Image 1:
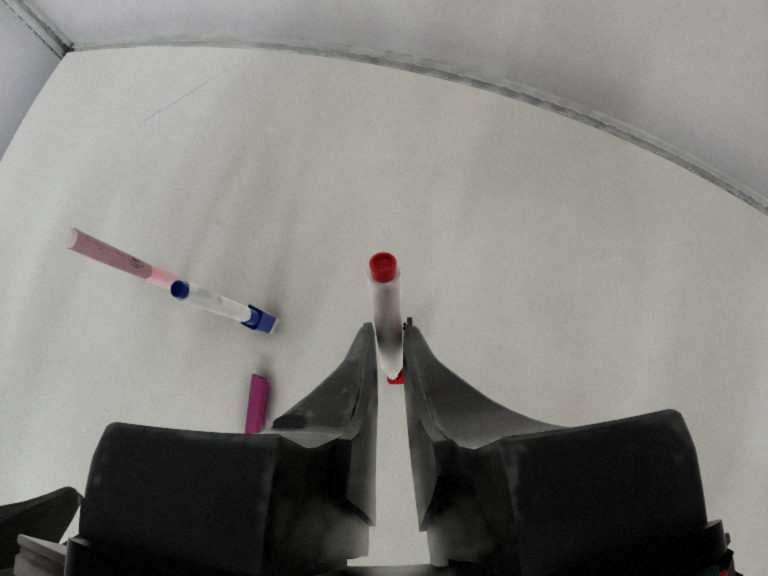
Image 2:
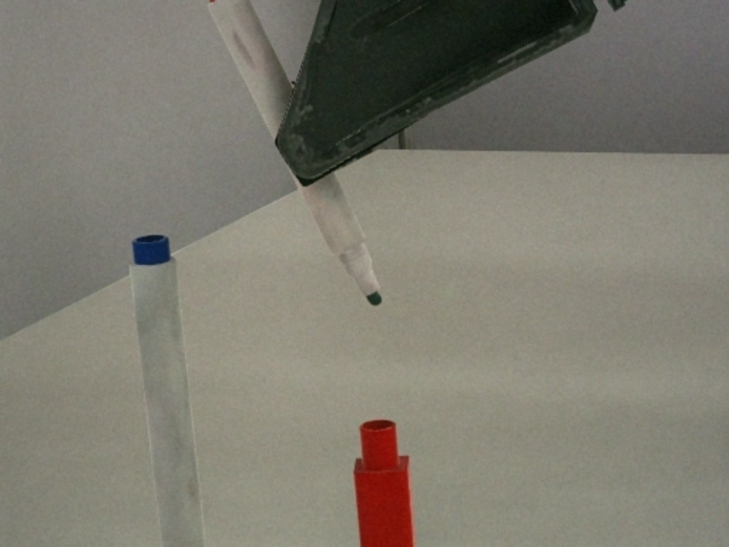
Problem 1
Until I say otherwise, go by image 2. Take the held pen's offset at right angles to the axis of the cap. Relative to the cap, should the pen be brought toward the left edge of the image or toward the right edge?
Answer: It should be brought toward the left edge.
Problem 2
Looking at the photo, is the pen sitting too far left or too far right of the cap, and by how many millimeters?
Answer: Too far right, 2.6 mm
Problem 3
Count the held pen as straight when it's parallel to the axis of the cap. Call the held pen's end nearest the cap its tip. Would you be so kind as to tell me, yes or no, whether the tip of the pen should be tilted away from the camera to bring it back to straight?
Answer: Yes
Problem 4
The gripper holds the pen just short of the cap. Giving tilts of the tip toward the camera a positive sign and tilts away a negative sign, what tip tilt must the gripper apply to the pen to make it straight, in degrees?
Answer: -4.9°
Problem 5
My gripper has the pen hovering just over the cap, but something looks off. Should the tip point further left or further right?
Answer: Further left.
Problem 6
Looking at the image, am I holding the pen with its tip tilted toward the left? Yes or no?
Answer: No
